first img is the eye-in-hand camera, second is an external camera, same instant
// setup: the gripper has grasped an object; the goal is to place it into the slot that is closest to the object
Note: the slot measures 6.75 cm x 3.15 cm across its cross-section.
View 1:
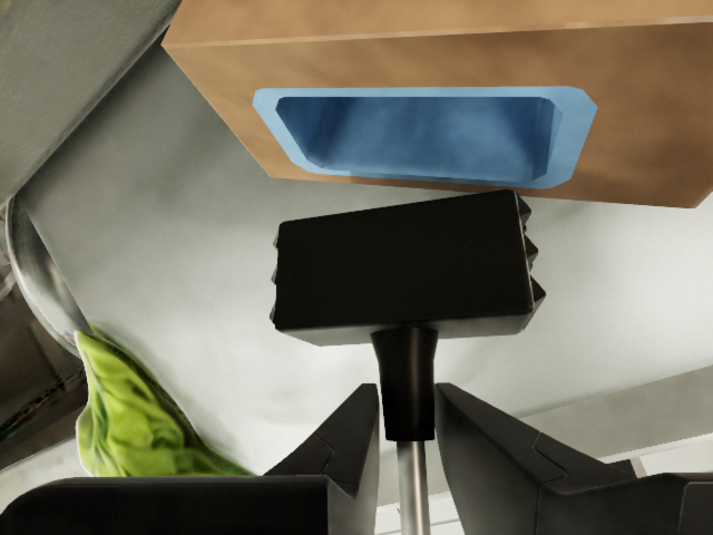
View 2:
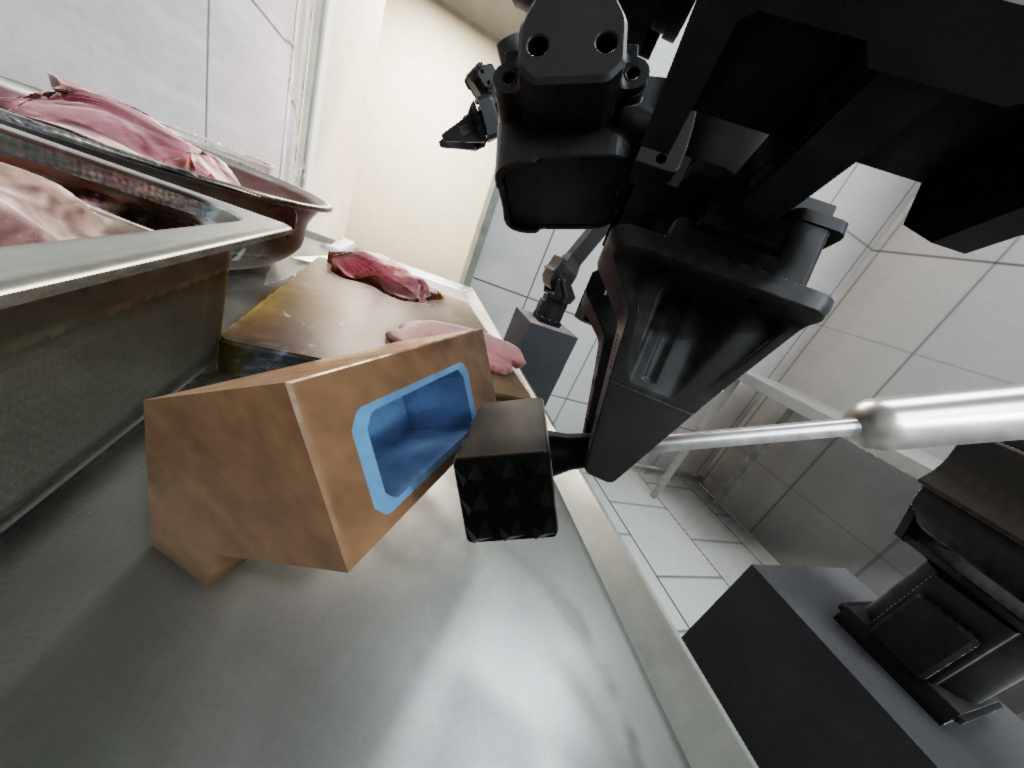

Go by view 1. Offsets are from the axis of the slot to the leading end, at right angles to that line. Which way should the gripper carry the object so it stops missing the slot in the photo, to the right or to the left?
It should carry it to the left.
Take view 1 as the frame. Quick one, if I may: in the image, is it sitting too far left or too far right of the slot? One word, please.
right
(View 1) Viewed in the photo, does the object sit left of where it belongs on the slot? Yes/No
No
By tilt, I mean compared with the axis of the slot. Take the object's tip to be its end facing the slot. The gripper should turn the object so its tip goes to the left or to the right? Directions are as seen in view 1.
So the tip goes to the right.
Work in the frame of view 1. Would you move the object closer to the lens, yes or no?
Yes
